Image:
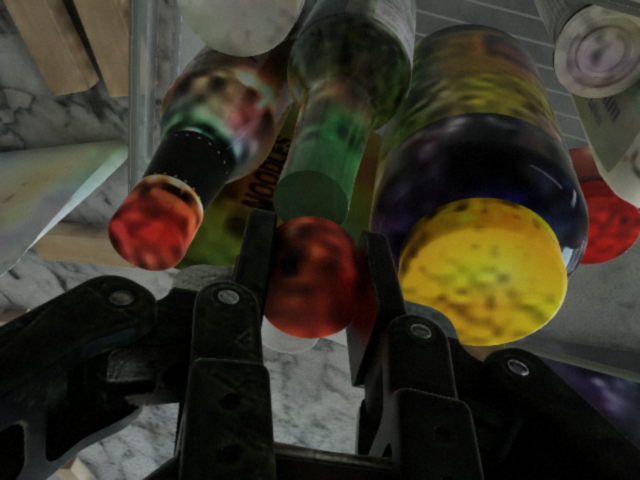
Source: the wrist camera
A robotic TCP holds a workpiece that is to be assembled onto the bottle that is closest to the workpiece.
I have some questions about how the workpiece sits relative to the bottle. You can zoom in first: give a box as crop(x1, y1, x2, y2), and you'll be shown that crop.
crop(210, 140, 420, 350)
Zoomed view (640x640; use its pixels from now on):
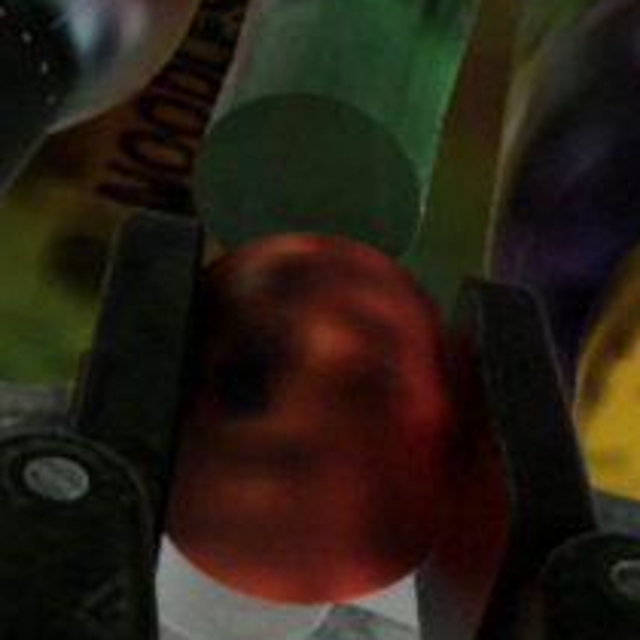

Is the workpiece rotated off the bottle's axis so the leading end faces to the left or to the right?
left

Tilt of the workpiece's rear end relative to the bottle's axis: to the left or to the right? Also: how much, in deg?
right, 7°

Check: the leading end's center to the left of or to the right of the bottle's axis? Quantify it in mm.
right, 3.7 mm

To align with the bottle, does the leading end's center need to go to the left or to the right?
left

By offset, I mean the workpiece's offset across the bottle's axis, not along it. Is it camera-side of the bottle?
No.

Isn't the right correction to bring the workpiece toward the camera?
Yes

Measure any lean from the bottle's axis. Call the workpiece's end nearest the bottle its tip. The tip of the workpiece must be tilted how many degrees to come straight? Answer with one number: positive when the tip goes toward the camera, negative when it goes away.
+7°

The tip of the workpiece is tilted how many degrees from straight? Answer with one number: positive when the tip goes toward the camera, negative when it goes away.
-7°
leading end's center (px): [306, 356]
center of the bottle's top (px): [307, 196]
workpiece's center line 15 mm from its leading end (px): [304, 464]
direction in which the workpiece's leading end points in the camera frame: [0.00, -0.54, 0.84]
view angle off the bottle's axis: 35°
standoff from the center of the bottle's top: 15.0 mm
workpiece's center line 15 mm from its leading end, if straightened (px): [275, 475]
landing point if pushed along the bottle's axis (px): [333, 254]
